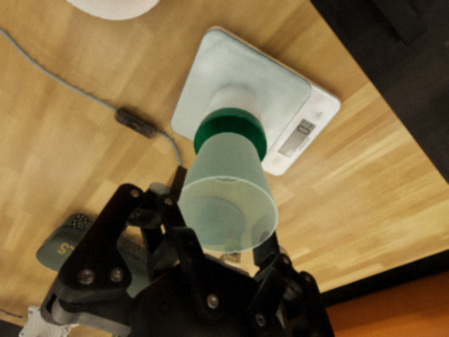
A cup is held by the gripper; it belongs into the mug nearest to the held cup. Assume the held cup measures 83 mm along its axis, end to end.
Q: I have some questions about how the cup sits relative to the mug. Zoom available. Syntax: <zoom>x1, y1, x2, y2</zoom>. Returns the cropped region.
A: <zoom>160, 90, 330, 260</zoom>
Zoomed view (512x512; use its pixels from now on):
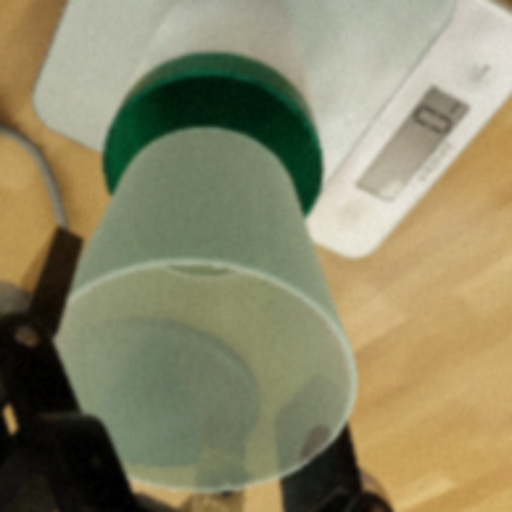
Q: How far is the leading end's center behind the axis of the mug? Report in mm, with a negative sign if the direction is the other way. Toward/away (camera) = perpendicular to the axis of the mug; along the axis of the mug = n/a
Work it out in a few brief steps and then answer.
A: Leading end at [206, 206], mug at [211, 174]
Gap along the axis ≈ 9.3 mm
Pushed straight in, it lands at [208, 190]
Its miss has a component of 16.3 px away from the viewer
Scale that way ≈ 2.49 px/mm
Offset = 16.3 / 2.49 = 6.5 mm
Answer: 6.5
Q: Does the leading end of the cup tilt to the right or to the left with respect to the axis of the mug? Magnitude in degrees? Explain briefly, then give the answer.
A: Leading end at [206, 206]
50 mm back along its center line: [198, 302]
If it were straight, that would be at [193, 309]
The difference has a component of 4.7 px to the right
At about 3.65 px/mm, that's 4.7 / 3.65 = 1.3 mm
Its back end leans asin(1.3 / 50) = 1° that way, so its leading end points to the left
Answer: 1° left
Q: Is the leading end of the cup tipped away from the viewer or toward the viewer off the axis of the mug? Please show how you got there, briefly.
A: Leading end at [206, 206]
50 mm back along its center line: [198, 302]
If it were straight, that would be at [193, 309]
The difference has a component of 7.4 px toward the viewer
At about 2.69 px/mm, that's 7.4 / 2.69 = 2.8 mm
Its back end leans asin(2.8 / 50) = 3° that way, so its leading end points away from the viewer
Answer: away
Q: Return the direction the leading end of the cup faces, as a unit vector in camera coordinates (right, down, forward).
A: [0.06, -0.56, 0.83]
